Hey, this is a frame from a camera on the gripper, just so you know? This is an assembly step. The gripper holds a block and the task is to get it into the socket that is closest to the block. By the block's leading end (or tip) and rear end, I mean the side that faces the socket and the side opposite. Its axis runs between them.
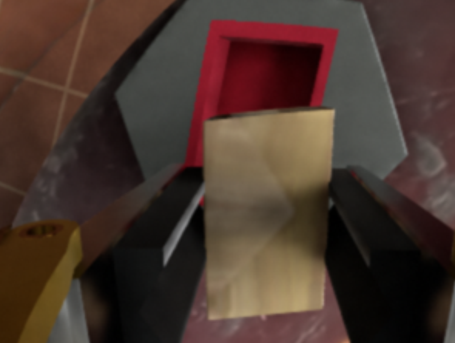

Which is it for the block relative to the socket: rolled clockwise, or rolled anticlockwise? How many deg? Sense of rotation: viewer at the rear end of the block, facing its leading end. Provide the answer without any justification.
10° anticlockwise
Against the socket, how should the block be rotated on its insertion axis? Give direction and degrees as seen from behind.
Clockwise 10°
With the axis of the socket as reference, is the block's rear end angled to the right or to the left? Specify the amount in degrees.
10° right
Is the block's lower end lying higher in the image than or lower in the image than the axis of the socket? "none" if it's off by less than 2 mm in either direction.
lower
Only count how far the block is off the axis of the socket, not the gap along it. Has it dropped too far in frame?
Yes
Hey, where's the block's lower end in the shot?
(265, 194)
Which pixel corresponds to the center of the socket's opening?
(253, 118)
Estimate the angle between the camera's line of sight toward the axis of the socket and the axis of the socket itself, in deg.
12
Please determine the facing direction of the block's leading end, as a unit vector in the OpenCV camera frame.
[-0.07, -0.36, 0.93]
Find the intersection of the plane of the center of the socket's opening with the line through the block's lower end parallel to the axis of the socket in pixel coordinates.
(279, 179)
